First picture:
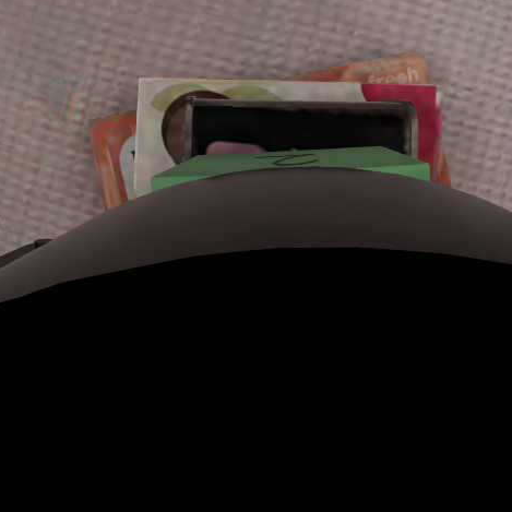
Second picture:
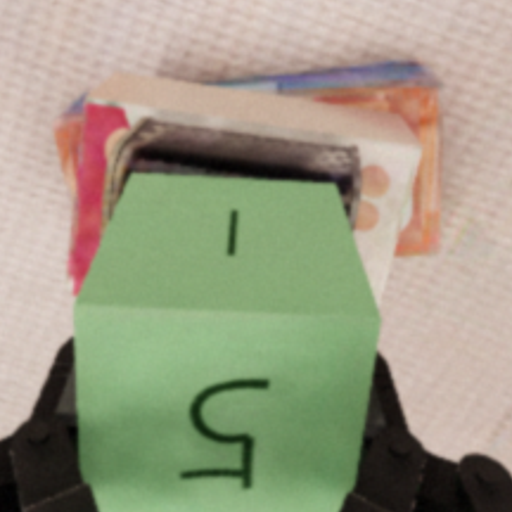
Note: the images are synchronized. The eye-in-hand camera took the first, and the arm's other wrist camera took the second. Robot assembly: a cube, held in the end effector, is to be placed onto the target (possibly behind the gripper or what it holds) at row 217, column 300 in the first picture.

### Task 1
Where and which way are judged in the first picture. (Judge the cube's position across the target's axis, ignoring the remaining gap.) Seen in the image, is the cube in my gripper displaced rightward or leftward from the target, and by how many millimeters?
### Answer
Leftward, 2.8 mm
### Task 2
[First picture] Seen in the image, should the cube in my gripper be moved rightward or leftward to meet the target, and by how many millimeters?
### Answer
Rightward, 2.8 mm
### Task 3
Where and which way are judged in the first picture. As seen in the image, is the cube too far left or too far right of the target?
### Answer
Too far left
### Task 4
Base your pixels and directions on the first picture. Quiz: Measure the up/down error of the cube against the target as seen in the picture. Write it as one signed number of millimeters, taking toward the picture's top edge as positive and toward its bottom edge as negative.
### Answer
-8.8 mm
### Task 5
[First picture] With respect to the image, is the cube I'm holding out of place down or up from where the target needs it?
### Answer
down
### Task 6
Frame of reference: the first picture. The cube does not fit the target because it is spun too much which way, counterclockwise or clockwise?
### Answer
counterclockwise
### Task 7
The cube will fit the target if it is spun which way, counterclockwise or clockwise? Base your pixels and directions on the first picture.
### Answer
clockwise
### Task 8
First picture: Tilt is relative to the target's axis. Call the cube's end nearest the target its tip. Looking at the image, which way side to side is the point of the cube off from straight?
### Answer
Right
